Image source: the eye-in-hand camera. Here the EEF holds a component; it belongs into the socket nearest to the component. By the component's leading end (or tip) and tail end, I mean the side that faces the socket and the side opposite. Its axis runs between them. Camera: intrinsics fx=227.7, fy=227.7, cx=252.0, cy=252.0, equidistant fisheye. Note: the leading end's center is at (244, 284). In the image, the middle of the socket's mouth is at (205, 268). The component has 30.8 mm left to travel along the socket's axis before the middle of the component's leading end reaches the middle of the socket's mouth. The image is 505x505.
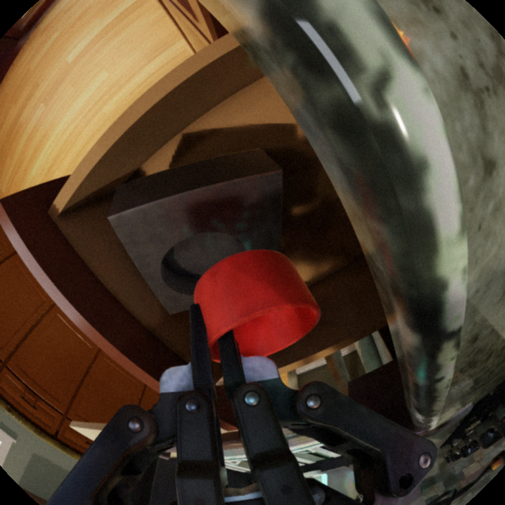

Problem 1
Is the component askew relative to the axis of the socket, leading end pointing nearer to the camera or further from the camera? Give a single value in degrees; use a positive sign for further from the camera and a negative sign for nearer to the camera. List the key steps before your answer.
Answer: If it were straight, the component would be seen about 55° from end-on
It's seen about 56° from end-on
Its tail end leans 56 - 55 = 1° further from the camera, so its leading end points nearer to the camera
Answer: -1

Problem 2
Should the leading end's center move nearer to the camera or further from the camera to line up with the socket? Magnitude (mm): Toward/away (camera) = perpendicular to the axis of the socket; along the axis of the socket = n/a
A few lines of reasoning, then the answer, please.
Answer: Leading end at (244, 284), socket at (205, 268)
Gap along the axis ≈ 30.8 mm
Pushed straight in, it lands at (228, 243)
Its miss has a component of 16.7 px nearer to the camera
Scale that way ≈ 1.13 px/mm
Offset = 16.7 / 1.13 = 14.8 mm
Answer: Further, 14.8 mm

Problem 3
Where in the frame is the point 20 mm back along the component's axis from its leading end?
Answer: (257, 318)

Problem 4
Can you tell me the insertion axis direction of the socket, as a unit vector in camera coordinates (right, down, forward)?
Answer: [-0.32, -0.68, 0.66]

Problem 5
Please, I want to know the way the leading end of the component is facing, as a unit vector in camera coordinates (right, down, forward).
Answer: [-0.32, -0.69, 0.65]

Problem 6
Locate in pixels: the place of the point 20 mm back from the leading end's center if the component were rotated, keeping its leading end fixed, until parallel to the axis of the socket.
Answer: (257, 318)
